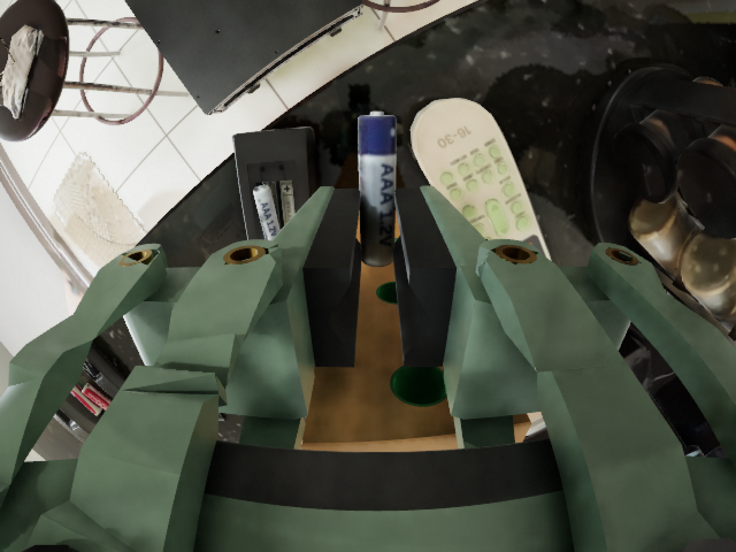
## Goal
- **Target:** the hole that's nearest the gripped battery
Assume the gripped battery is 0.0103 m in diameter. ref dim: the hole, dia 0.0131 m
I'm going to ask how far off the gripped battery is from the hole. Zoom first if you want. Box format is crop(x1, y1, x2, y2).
crop(300, 120, 550, 370)
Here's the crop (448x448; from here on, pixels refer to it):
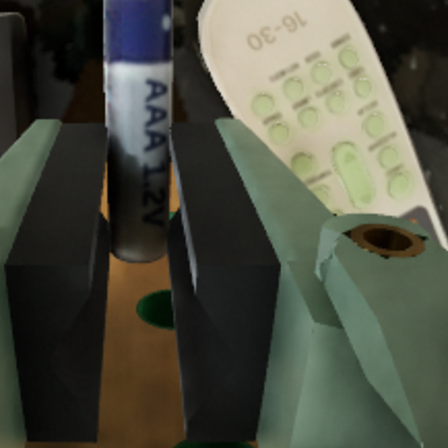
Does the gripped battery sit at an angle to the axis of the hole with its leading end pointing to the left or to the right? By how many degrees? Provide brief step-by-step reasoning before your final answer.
Leading end at x=138, y=252
30 mm back along its center line: x=138, y=78
If it were straight, that would be at x=139, y=78
The difference has a component of 1.1 px to the left
At about 6.54 px/mm, that's 1.1 / 6.54 = 0.2 mm
Its back end leans asin(0.2 / 30) = 0° that way
Answer: 0 degrees
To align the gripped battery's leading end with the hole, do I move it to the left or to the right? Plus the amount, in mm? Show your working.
Leading end at x=138, y=252, hole at x=175, y=308
Gap along the axis ≈ 12.6 mm
Pushed straight in, it lands at x=138, y=315
Its miss has a component of 36.9 px to the left
Scale that way ≈ 5.48 px/mm
Offset = 36.9 / 5.48 = 6.7 mm
Answer: 6.7 mm right
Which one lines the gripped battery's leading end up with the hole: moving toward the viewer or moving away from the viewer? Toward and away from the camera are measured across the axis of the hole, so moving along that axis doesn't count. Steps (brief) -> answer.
Leading end at x=138, y=252, hole at x=175, y=308
Gap along the axis ≈ 12.6 mm
Pushed straight in, it lands at x=138, y=315
Its miss has a component of 7.4 px toward the viewer
Scale that way ≈ 2.89 px/mm
Offset = 7.4 / 2.89 = 2.6 mm
Answer: Away
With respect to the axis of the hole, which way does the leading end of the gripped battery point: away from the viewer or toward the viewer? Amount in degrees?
0 degrees
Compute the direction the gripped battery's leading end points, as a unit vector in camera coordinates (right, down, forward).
[0.01, 0.87, 0.49]
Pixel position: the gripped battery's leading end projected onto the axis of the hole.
x=178, y=247
